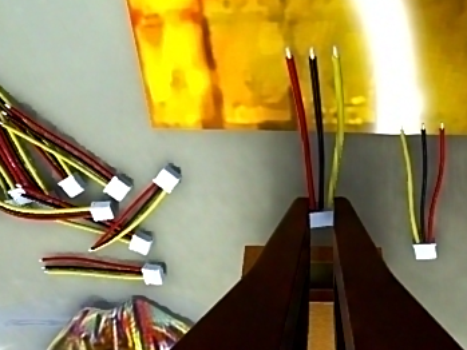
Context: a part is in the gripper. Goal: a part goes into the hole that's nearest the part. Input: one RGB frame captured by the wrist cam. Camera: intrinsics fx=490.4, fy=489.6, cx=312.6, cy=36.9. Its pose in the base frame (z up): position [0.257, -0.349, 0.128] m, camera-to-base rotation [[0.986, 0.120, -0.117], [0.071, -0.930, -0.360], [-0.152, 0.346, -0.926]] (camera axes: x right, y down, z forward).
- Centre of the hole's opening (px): (317, 275)
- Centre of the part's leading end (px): (320, 222)
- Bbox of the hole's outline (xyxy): [294, 262, 340, 289]
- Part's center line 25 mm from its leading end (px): (322, 152)
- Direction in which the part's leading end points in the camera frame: [-0.01, 0.78, 0.62]
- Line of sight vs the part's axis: 31.0°
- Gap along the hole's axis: 14.9 mm
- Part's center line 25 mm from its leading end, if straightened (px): (325, 150)
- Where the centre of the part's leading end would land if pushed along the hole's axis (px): (318, 256)
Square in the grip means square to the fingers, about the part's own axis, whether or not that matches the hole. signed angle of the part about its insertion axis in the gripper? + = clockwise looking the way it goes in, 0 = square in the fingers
-8.7°
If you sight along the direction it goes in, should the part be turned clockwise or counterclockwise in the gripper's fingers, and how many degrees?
Clockwise, 8.7 degrees
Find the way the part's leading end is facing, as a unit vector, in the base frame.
[0.01, -0.95, -0.30]
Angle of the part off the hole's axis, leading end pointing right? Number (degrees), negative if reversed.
+1.1
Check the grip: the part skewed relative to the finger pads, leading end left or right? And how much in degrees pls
1.5° left
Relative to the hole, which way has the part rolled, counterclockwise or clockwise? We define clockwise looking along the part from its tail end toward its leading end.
Counterclockwise
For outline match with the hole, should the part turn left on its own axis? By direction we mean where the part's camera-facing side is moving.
Yes
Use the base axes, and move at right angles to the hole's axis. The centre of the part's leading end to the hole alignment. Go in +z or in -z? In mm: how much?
4.6 mm +z
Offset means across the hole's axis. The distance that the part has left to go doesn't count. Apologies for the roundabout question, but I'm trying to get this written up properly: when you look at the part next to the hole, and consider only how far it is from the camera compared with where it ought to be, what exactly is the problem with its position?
It's too far from the camera
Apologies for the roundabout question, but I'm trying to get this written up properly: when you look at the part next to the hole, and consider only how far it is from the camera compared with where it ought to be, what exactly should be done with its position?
Move it closer to the camera
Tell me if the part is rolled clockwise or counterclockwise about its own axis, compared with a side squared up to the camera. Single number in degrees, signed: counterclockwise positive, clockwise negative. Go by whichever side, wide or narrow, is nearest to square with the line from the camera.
+9.9
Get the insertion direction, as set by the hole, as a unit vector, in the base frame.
[0.00, -0.96, -0.27]
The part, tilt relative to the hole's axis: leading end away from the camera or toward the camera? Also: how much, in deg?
1.5° away
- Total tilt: 1.8°
